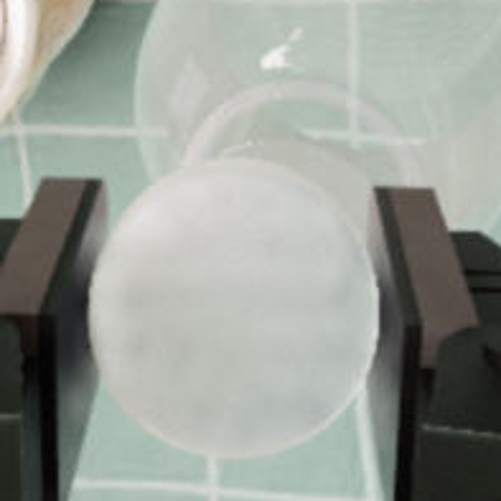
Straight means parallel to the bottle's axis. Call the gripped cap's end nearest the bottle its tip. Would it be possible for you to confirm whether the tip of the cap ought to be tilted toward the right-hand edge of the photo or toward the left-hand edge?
It ought to be tilted toward the right-hand edge.
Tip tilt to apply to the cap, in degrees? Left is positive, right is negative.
-4°
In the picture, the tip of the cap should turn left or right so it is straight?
right
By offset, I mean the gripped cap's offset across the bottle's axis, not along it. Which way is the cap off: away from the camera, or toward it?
away
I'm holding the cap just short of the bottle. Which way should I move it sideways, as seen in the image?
Right.
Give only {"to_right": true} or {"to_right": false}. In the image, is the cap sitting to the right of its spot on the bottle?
{"to_right": false}
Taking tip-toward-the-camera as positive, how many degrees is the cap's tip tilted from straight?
-20 degrees
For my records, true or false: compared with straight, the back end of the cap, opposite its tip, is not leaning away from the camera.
True
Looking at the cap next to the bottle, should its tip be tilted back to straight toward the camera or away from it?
Its tip should be tilted back toward the camera.
